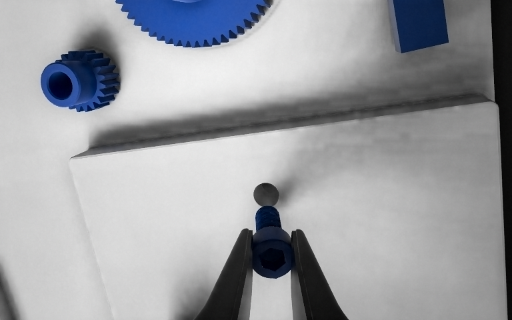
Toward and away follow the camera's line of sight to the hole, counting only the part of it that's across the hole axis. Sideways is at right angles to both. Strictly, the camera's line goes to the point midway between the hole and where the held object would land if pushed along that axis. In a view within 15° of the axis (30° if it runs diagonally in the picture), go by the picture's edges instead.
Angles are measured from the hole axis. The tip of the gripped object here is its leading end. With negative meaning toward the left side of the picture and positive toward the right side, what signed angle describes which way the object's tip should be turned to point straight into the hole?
+13°

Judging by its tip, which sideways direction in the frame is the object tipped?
Left

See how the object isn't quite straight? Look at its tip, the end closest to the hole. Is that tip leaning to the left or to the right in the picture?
Left

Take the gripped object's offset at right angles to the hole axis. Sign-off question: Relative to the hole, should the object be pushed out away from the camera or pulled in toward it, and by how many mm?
In toward the camera, 4 mm

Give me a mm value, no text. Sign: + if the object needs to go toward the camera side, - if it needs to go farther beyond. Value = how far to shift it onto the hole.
4

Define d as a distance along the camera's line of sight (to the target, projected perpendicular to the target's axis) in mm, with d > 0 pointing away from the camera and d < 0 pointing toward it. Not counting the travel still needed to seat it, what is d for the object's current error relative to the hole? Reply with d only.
4

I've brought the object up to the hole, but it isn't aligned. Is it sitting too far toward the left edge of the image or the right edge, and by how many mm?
The right edge, 4 mm

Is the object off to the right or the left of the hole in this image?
The right
